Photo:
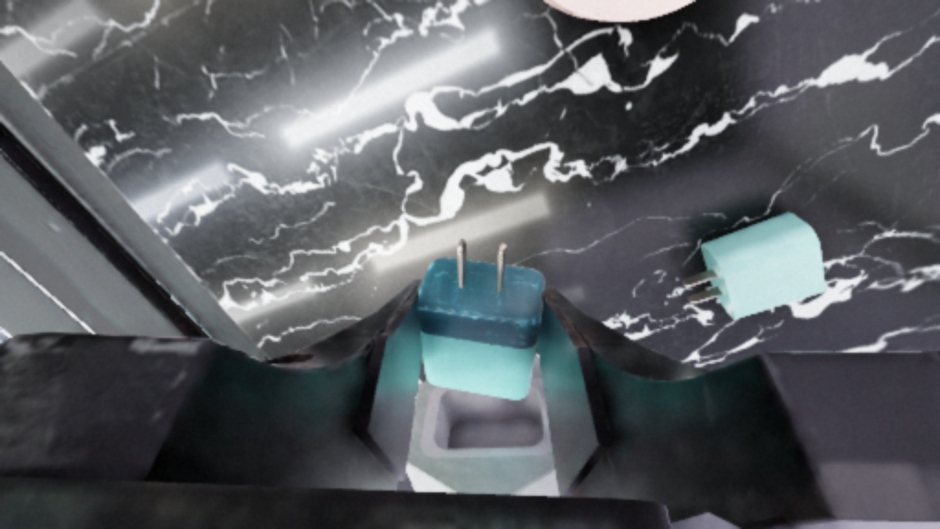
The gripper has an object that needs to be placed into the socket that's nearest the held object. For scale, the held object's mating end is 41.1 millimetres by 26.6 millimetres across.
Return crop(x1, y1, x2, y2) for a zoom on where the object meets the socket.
crop(310, 110, 690, 490)
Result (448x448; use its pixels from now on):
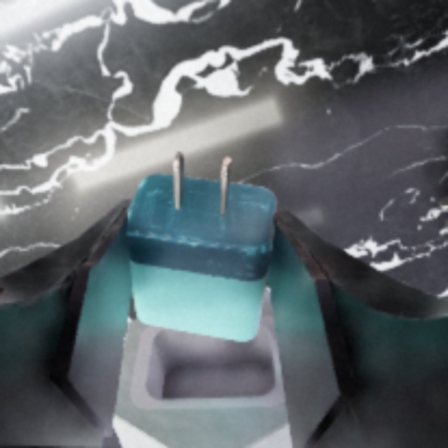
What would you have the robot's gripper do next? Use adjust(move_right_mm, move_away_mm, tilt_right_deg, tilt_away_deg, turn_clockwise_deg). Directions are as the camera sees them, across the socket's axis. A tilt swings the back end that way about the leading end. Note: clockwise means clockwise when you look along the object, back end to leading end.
adjust(-0.6, -2.3, -7, 8, -9)
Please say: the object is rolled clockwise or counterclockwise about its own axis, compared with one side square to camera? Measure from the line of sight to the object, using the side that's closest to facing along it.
Clockwise
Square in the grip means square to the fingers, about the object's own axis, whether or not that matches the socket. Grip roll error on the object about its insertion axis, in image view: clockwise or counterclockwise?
clockwise
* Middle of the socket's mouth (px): (210, 359)
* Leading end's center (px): (200, 304)
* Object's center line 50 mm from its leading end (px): (201, 191)
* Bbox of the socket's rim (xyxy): [143, 322, 277, 400]
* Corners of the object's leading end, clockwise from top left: (154, 269), (261, 286), (254, 346), (135, 324)
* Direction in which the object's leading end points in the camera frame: [0.01, 0.78, 0.62]
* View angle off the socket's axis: 38°
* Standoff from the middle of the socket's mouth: 25.7 mm
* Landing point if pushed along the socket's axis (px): (210, 353)
